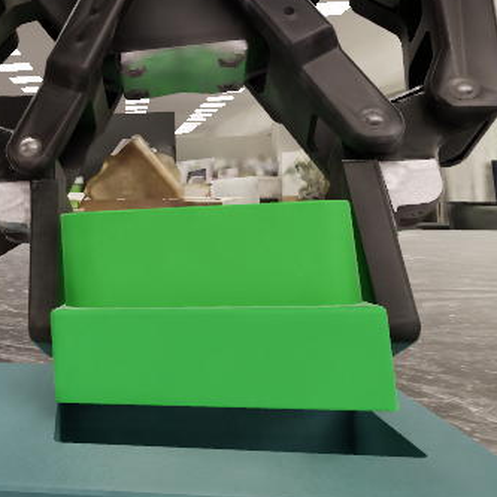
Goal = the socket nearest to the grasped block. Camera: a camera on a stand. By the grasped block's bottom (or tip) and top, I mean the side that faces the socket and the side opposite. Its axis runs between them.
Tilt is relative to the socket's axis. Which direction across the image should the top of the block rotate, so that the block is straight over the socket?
Right

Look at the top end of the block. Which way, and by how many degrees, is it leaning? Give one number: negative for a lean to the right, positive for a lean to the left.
+3°

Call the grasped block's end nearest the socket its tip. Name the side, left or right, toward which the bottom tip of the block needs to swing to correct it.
left

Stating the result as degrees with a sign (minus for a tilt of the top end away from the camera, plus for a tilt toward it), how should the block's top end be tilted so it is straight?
+5°

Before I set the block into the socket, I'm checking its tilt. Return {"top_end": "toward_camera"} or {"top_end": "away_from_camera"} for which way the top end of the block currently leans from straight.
{"top_end": "away_from_camera"}

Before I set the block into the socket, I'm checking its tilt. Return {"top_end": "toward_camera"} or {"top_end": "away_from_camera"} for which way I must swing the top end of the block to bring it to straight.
{"top_end": "toward_camera"}

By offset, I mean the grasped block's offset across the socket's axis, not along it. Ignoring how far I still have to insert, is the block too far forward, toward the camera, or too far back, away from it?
It's too far back.

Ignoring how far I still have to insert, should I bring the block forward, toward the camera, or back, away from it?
I should bring it forward.

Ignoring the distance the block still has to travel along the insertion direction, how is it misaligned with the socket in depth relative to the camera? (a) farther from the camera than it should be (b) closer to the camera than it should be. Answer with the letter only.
a
